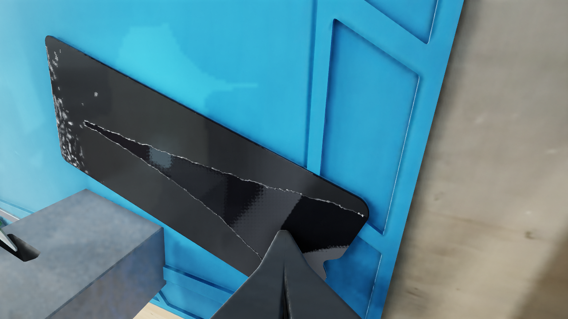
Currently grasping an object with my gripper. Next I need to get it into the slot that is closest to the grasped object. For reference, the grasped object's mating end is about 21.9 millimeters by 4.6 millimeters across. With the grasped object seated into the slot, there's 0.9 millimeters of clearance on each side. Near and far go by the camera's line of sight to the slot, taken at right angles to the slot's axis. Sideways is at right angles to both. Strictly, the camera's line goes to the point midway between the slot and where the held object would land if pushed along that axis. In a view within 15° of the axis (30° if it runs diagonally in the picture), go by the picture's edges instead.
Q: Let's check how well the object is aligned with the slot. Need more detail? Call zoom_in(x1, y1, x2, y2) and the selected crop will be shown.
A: zoom_in(0, 200, 100, 300)
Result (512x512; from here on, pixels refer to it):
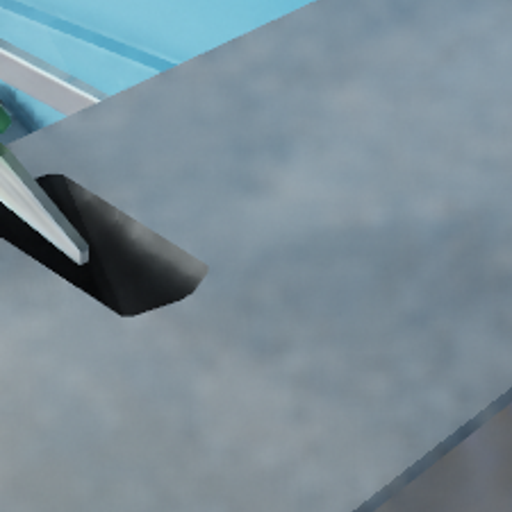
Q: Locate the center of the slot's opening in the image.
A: (93, 243)
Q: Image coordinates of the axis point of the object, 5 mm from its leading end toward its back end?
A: (12, 196)
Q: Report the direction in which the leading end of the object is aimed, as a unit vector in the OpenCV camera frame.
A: [-0.11, 0.79, 0.60]
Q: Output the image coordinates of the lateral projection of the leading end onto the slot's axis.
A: (79, 211)
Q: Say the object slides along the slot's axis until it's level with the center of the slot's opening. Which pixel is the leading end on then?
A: (58, 263)
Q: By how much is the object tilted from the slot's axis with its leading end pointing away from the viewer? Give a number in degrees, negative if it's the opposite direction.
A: +2.2
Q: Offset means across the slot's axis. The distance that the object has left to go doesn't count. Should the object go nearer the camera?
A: No
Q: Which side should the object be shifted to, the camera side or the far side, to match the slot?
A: The far side, 1 mm.
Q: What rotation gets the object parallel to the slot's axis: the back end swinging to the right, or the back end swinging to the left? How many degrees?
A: right, 9.1 degrees
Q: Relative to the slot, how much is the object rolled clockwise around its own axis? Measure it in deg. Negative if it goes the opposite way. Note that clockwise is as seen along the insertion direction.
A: +2.9
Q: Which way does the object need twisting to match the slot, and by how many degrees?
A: Counterclockwise, 2.9°
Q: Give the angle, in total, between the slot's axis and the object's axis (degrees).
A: 9.4 degrees
